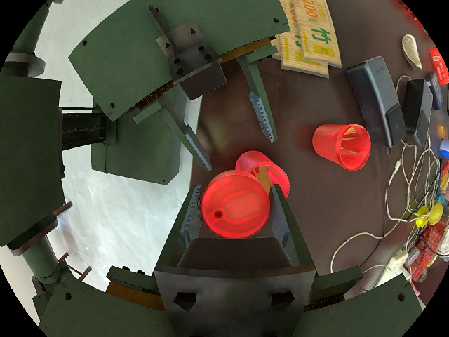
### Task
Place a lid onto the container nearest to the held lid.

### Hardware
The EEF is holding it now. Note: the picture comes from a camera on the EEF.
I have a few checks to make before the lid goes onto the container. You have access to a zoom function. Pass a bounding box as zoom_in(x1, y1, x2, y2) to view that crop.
zoom_in(140, 100, 320, 280)
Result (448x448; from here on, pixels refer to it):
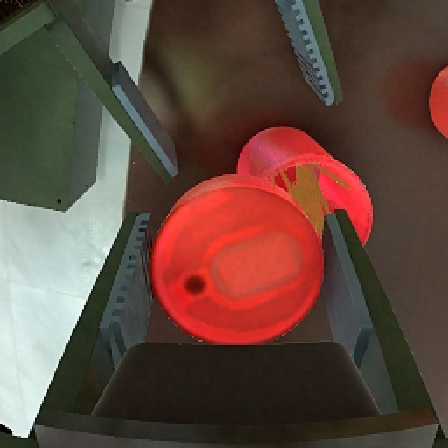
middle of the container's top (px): (309, 224)
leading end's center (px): (236, 249)
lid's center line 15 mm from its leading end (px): (236, 264)
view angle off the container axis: 25.0°
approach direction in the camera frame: [0.03, -0.26, 0.97]
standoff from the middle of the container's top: 8.5 mm
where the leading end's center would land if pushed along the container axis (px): (235, 239)
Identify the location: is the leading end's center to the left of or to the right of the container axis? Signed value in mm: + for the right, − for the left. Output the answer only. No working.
-26.4
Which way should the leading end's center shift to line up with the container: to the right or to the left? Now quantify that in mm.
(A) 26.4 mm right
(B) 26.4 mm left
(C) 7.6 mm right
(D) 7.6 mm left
A
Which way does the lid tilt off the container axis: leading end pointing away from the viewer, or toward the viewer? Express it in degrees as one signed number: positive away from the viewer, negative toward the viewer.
8.6
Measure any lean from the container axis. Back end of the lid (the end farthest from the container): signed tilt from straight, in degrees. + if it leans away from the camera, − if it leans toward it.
-8.6°
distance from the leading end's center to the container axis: 26.5 mm
